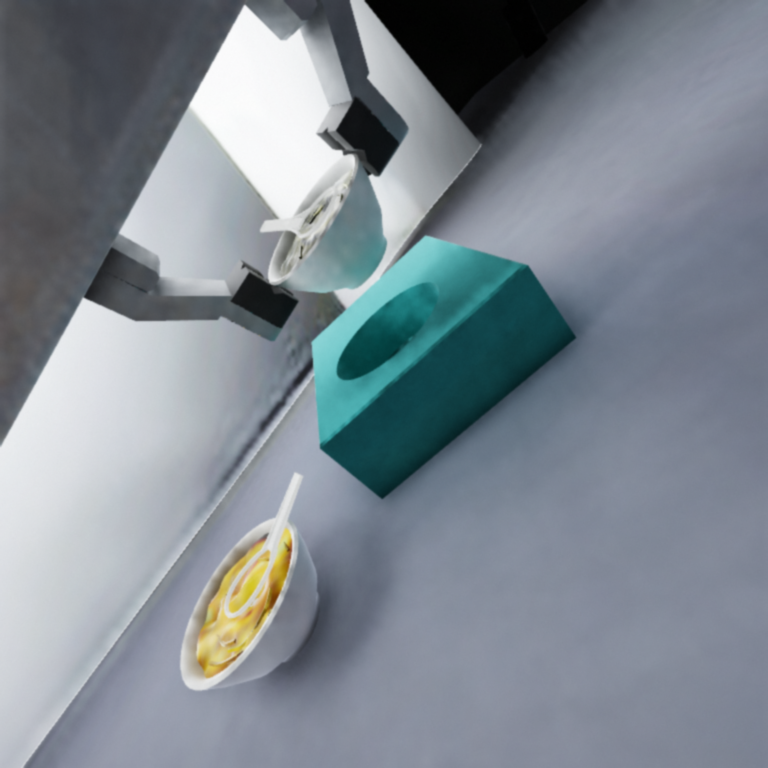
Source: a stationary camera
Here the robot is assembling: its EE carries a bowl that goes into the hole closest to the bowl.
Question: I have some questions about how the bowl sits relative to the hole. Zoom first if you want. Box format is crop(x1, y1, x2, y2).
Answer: crop(240, 150, 540, 450)
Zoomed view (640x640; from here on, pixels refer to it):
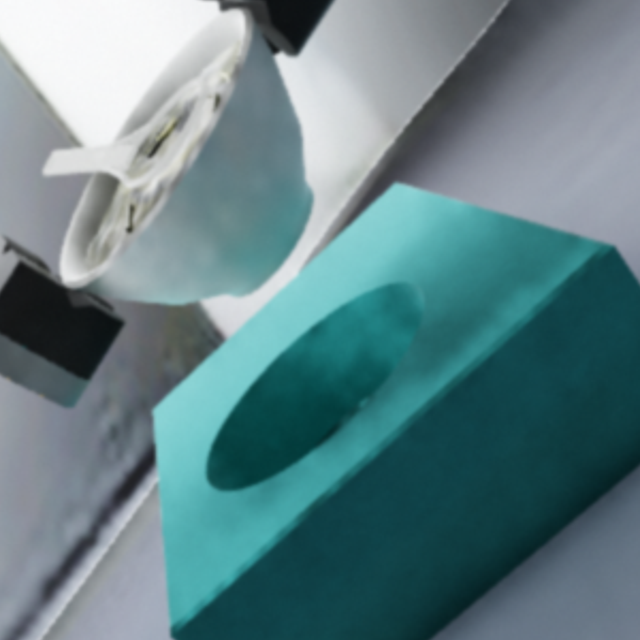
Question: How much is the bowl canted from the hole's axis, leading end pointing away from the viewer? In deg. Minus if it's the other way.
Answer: 10
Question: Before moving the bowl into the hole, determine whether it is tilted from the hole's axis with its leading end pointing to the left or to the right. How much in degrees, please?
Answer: 11° right
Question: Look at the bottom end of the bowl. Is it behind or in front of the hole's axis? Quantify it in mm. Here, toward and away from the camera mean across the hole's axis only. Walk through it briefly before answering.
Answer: Leading end at (268, 240), hole at (308, 383)
Gap along the axis ≈ 18.0 mm
Pushed straight in, it lands at (345, 328)
Its miss has a component of 15.0 px away from the viewer
Scale that way ≈ 2.11 px/mm
Offset = 15.0 / 2.11 = 7.1 mm
Final answer: 7.1 mm behind
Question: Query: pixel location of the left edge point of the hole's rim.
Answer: (206, 477)
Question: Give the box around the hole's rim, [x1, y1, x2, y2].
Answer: [205, 282, 424, 491]
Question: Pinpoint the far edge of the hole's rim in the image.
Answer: (284, 350)
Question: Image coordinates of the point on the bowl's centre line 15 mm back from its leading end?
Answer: (186, 177)
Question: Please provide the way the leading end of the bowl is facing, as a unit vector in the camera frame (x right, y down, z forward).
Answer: [0.73, 0.42, 0.53]
